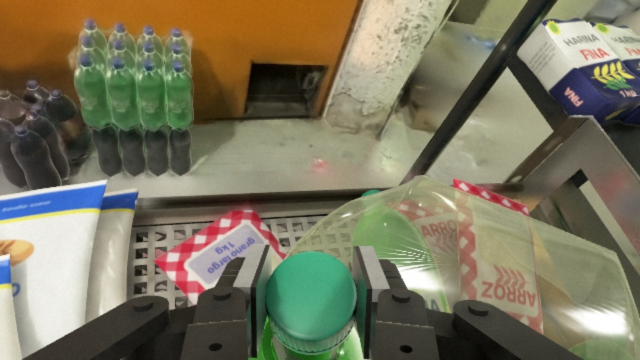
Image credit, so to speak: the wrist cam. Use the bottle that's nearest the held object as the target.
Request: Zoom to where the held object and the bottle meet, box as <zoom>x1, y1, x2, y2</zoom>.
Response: <zoom>240, 220, 380, 360</zoom>
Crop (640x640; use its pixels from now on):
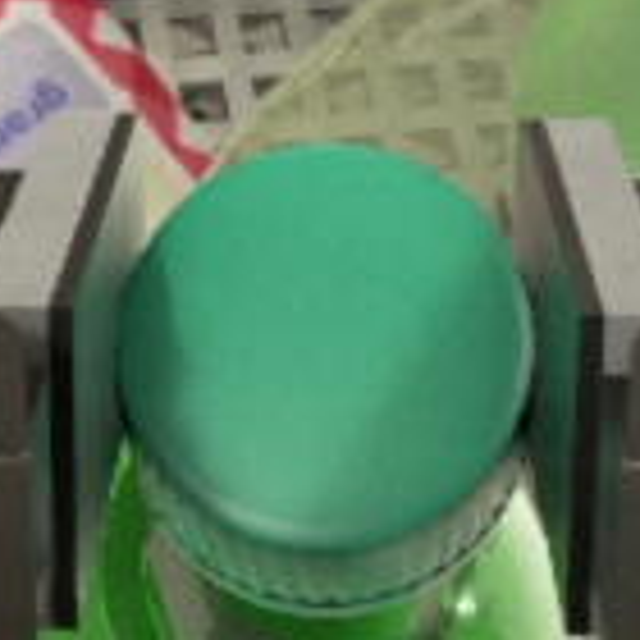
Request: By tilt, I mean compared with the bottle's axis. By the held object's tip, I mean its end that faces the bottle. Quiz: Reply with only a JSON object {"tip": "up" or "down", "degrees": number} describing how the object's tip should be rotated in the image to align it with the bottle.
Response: {"tip": "down", "degrees": 2.6}
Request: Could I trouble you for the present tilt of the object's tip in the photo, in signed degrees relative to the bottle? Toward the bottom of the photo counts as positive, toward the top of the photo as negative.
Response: -2.6°
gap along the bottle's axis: 8.1 mm
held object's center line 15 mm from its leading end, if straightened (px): [378, 329]
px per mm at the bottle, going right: 12.2
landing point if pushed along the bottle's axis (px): [307, 439]
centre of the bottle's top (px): [333, 507]
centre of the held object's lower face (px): [330, 404]
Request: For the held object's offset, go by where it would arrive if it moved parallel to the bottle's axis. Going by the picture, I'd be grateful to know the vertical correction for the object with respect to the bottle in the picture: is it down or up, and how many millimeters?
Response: Down, 5.2 mm
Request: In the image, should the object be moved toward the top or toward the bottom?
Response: Bottom
